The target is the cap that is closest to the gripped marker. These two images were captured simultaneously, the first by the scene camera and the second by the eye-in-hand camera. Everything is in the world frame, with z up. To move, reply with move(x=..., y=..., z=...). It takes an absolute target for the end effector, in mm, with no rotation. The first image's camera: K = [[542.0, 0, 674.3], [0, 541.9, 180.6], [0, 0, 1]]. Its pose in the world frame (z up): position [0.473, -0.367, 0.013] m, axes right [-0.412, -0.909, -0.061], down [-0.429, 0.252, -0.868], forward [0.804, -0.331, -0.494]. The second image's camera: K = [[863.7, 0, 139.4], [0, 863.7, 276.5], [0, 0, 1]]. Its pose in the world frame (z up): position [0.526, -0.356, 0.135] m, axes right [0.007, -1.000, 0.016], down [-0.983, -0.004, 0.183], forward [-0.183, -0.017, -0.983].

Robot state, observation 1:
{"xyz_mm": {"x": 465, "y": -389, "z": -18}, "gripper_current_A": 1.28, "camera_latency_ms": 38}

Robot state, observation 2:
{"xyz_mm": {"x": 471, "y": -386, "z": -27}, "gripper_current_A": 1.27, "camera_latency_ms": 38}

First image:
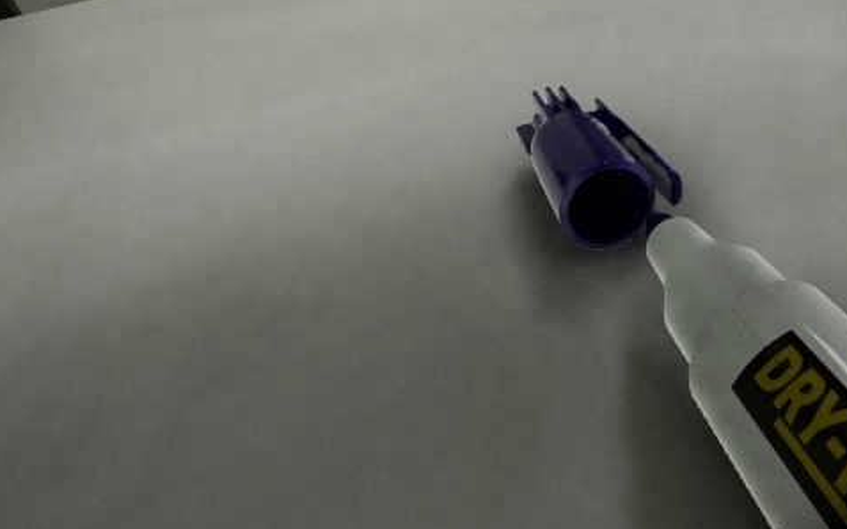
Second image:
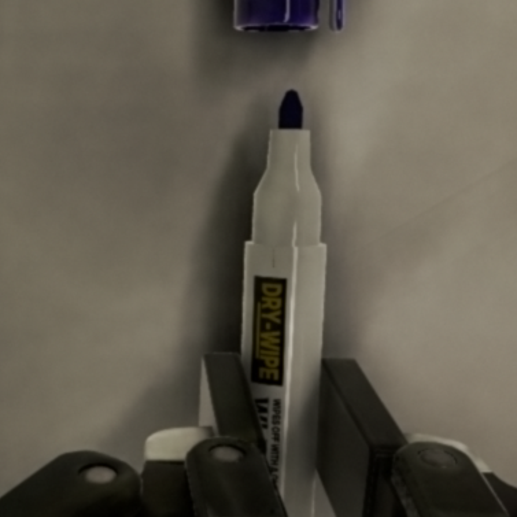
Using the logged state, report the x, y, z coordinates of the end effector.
{"x": 471, "y": -386, "z": -27}

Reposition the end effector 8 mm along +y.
move(x=471, y=-378, z=-27)
